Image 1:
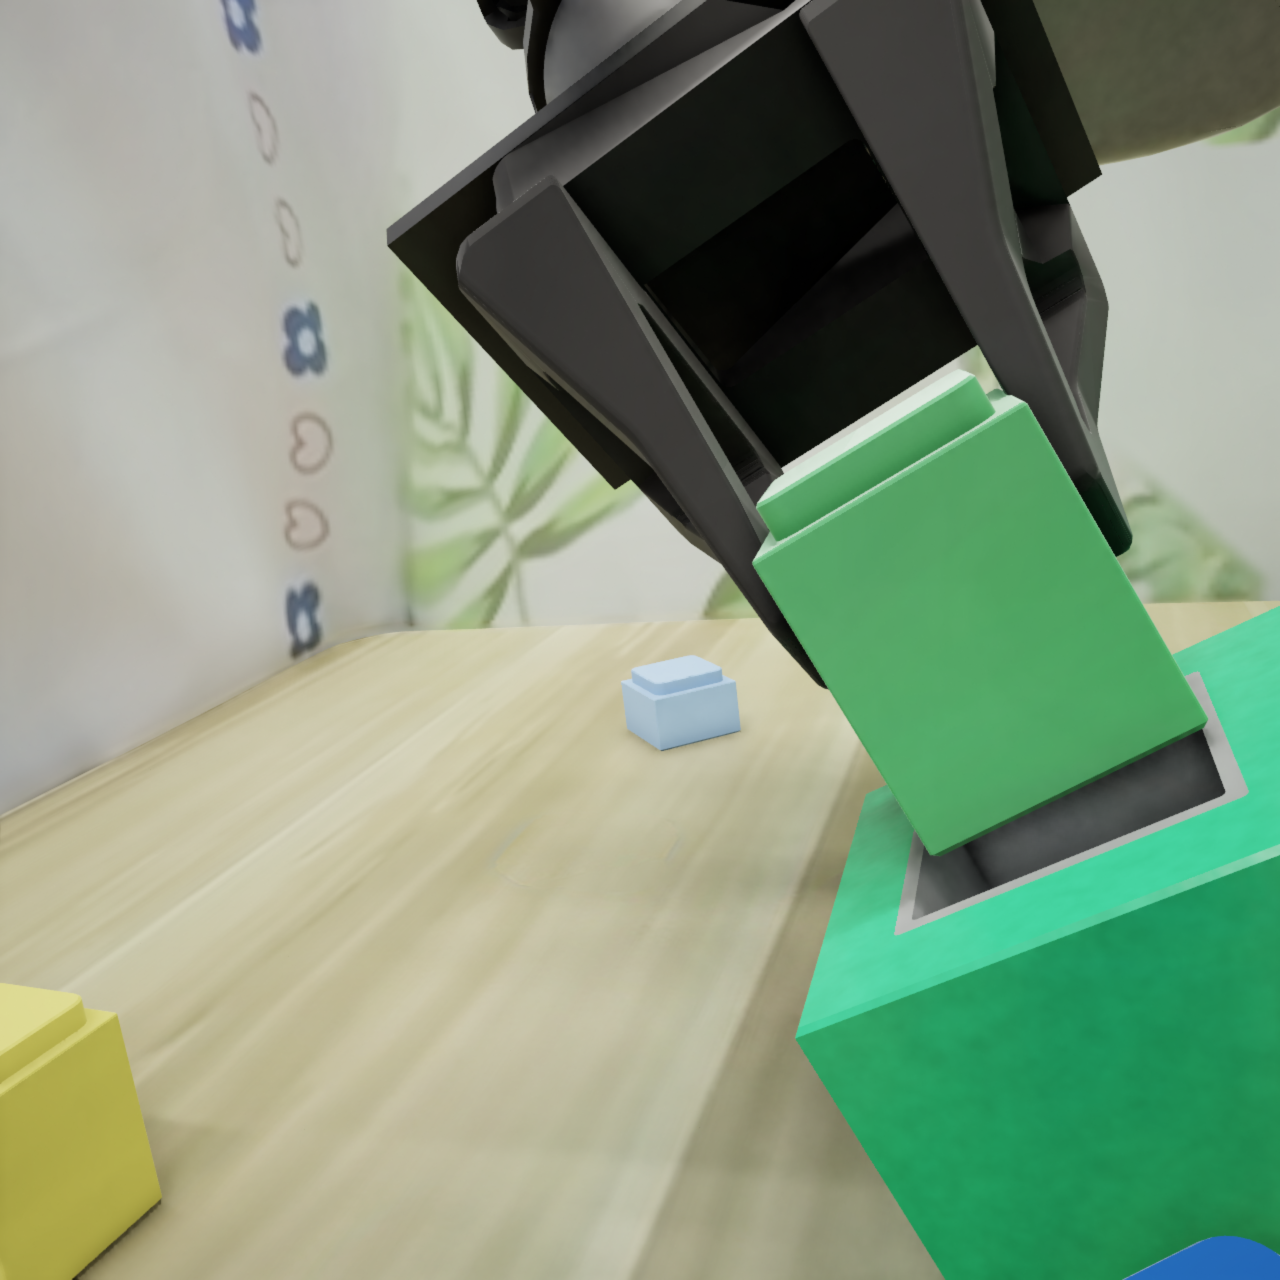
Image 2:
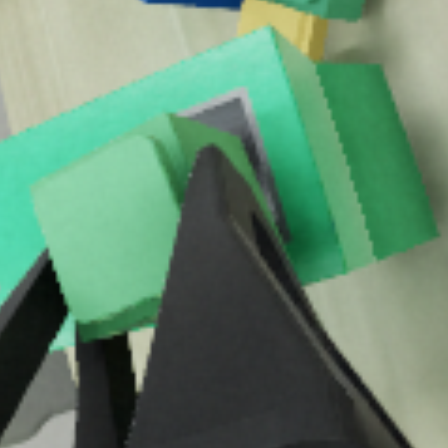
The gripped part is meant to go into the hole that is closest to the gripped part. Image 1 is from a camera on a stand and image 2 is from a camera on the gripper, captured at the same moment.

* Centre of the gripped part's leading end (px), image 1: [1049, 748]
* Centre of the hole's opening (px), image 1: [1056, 794]
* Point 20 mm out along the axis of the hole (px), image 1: [967, 640]
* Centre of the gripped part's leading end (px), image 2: [204, 229]
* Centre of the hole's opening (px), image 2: [196, 187]
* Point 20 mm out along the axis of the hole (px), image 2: [157, 183]
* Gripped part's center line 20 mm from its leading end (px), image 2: [167, 230]
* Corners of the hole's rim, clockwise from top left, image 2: [118, 144], [240, 95], [282, 236], [152, 275]
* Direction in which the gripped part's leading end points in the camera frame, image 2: [0.46, 0.08, 0.88]
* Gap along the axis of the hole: 1.5 mm
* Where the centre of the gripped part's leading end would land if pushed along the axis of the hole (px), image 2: [207, 229]
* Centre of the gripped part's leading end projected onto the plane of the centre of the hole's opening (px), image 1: [1056, 759]
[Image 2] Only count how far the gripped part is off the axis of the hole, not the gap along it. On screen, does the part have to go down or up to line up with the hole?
Up
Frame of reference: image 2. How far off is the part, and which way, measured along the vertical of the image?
9.5 mm toward the bottom
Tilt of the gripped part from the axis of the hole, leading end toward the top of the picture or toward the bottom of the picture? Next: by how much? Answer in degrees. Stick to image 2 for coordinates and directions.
0 degrees
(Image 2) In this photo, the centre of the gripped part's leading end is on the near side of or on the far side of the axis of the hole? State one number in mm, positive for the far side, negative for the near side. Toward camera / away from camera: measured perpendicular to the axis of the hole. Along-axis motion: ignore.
-3.2
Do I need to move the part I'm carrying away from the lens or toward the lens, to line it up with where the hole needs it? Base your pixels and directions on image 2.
I need to move it away from the lens.
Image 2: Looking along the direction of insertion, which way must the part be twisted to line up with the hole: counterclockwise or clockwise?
clockwise
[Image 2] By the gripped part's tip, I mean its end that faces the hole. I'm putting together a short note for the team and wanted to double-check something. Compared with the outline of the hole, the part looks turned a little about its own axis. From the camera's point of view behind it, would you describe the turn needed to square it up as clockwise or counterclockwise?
Clockwise
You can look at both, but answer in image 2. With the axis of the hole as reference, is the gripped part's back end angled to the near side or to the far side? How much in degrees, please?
0 degrees
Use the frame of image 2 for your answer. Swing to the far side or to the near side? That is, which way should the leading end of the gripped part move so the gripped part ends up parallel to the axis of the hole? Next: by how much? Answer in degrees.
0 degrees
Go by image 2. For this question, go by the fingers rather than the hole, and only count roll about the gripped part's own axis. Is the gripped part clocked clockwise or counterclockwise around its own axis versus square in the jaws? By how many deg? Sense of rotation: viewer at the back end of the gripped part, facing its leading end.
0 degrees
